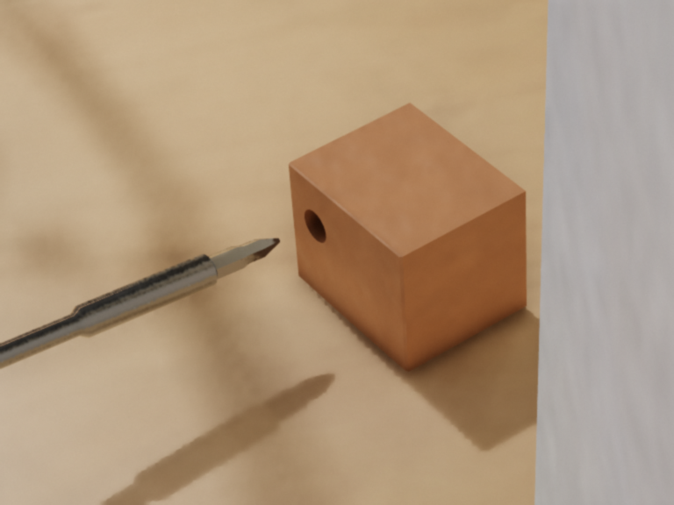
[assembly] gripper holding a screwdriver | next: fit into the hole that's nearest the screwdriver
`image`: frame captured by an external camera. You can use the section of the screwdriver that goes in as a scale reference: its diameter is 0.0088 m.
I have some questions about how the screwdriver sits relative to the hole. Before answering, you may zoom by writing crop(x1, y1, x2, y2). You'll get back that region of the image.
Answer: crop(180, 140, 370, 330)
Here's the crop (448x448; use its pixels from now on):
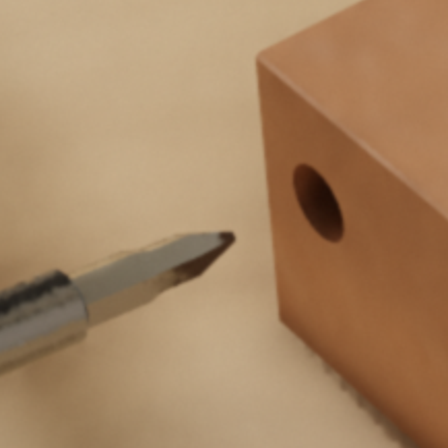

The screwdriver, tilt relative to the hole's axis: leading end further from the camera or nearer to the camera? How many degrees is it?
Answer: Further, 4 deg

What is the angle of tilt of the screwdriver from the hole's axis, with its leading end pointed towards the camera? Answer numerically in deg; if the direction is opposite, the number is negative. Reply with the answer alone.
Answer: -4

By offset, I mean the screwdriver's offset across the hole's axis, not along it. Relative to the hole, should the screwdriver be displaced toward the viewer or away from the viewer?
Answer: Away from the viewer

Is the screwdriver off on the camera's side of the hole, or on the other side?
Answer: the camera's side

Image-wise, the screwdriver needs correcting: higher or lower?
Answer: Lower

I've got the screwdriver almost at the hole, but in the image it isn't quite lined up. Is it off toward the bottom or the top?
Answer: top

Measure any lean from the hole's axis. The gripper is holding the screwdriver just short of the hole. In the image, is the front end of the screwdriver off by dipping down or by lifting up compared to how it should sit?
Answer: down
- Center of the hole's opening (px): (318, 203)
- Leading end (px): (232, 236)
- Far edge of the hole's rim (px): (302, 211)
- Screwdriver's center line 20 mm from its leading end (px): (82, 299)
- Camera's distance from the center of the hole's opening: 62.4 cm

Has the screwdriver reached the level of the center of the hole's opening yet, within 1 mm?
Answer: No
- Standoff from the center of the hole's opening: 13.4 mm
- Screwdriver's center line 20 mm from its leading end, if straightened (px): (84, 312)
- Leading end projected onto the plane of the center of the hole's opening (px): (329, 186)
